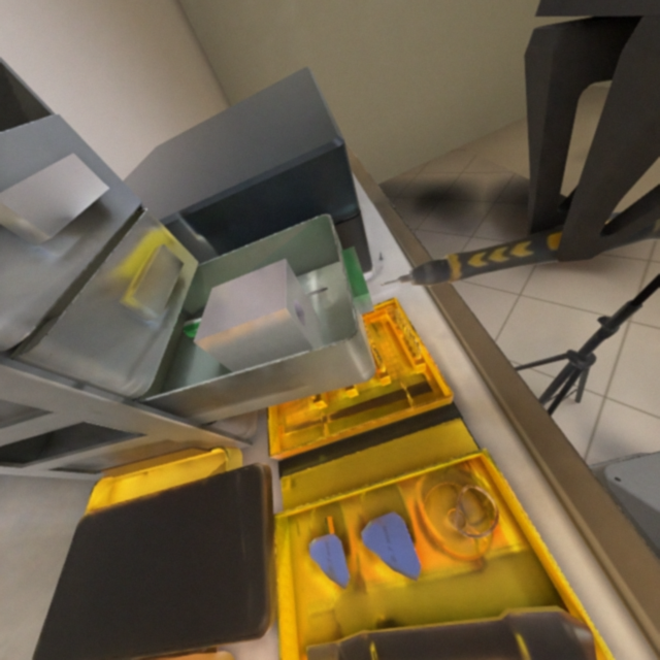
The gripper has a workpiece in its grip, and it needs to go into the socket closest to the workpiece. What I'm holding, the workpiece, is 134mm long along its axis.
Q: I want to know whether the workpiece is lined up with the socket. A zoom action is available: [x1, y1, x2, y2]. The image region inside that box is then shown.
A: [240, 170, 470, 400]
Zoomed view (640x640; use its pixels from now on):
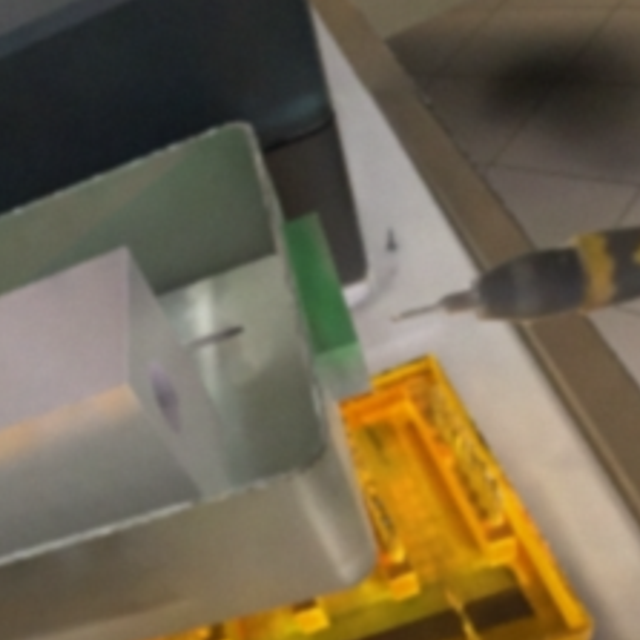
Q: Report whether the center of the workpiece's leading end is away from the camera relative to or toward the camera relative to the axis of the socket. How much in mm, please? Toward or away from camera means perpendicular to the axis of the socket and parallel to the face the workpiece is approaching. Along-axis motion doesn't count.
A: Can't tell exactly from this view: somewhere between 1.0 mm toward and 10.0 mm away. I'd look again from closer, or from another side.
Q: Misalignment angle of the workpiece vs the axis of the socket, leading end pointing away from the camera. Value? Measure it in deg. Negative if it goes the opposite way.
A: 3
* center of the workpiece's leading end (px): (391, 318)
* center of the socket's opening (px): (167, 398)
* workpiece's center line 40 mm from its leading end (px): (599, 272)
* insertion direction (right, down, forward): [-0.94, 0.32, 0.16]
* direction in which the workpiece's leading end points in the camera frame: [-0.96, 0.18, 0.20]
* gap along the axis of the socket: 50.2 mm
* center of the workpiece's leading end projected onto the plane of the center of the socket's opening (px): (168, 398)
